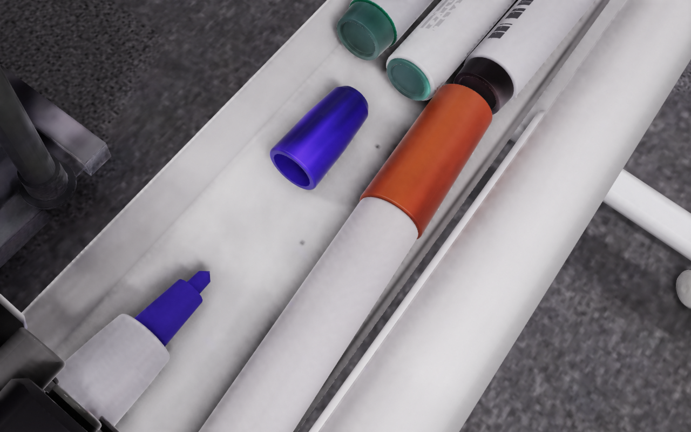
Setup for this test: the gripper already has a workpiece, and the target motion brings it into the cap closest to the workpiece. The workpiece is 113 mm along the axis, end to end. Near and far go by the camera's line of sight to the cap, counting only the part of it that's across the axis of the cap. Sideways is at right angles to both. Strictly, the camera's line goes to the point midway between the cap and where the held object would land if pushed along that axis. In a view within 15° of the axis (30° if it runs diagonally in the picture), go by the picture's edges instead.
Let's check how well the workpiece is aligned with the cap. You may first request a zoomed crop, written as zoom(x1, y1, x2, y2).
zoom(50, 60, 390, 400)
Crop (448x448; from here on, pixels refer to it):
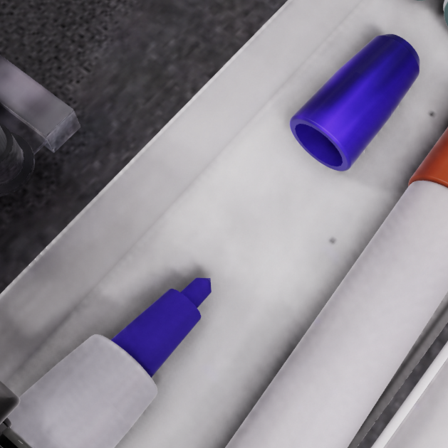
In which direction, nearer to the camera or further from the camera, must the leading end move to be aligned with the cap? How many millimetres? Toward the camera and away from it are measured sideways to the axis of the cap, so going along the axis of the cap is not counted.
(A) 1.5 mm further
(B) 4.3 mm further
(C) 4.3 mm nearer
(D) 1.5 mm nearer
C
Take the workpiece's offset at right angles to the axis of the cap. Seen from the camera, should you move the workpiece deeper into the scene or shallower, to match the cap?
Shallower
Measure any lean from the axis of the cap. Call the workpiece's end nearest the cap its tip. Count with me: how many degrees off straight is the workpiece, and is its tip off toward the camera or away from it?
8.1 degrees, away from the camera.
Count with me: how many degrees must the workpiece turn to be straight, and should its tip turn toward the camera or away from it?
8.1 degrees, toward the camera.
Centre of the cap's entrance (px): (318, 145)
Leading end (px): (210, 278)
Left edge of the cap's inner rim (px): (295, 125)
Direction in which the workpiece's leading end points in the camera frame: [0.58, -0.65, 0.50]
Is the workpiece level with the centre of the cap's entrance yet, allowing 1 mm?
No
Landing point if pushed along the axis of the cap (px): (318, 155)
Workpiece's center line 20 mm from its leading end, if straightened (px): (137, 361)
